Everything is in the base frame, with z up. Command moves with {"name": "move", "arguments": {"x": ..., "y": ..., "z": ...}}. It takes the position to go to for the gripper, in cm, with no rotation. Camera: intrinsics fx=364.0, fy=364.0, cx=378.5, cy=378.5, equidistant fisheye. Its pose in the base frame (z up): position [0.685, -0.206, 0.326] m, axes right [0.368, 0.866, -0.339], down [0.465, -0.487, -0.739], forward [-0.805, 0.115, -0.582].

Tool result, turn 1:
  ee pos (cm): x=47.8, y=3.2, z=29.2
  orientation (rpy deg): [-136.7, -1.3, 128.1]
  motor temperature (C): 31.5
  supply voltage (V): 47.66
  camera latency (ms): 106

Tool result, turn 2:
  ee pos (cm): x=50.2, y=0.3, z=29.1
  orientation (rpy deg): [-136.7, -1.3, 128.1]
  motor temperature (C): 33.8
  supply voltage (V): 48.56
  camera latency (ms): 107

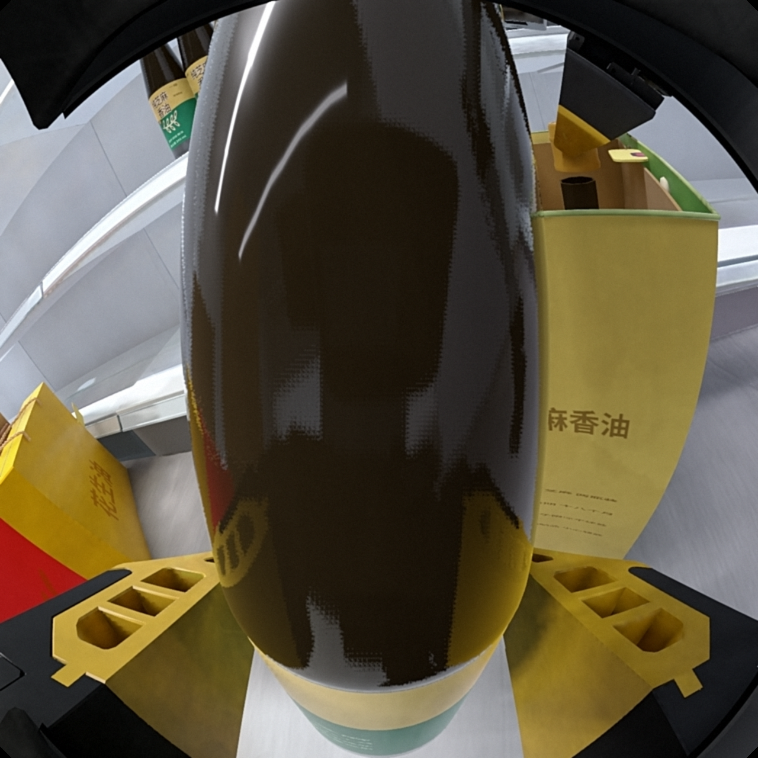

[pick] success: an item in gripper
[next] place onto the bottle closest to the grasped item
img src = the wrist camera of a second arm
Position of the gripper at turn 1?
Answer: x=47.8, y=3.2, z=29.2
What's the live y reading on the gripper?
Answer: 0.3
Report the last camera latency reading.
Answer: 107 ms
